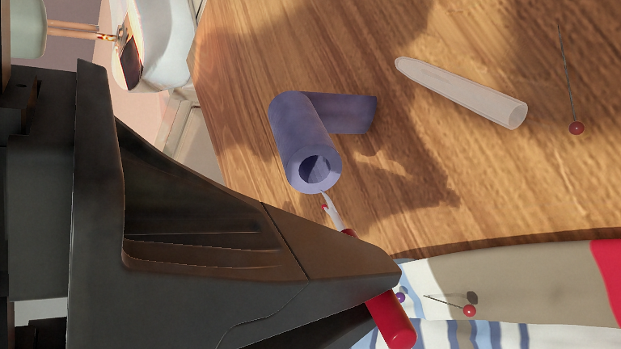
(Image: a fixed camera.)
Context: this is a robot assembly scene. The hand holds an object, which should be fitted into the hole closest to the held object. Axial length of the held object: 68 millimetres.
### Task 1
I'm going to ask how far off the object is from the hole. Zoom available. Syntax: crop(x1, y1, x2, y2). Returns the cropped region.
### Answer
crop(230, 130, 360, 260)
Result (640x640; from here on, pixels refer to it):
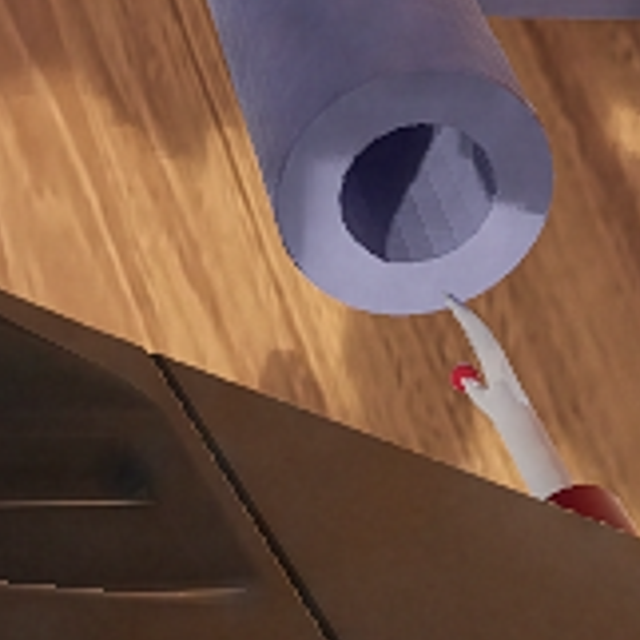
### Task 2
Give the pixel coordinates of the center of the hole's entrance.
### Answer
(417, 195)
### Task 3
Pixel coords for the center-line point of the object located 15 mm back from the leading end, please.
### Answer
(510, 405)
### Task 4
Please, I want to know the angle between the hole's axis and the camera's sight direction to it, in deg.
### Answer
32
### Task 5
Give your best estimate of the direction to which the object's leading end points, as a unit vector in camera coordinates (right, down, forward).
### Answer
[-0.23, -0.44, 0.87]
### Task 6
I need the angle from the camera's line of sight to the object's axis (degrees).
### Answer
32
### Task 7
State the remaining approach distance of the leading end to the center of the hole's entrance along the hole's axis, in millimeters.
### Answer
14.4 mm
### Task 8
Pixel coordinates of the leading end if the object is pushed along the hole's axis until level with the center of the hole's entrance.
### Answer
(406, 189)
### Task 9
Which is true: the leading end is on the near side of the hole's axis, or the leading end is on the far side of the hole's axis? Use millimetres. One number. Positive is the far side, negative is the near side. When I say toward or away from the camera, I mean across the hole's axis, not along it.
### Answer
-0.9
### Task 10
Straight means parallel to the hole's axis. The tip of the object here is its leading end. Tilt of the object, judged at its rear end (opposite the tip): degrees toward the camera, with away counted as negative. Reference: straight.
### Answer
3°
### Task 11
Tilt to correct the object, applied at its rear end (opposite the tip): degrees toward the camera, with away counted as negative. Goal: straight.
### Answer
-3°
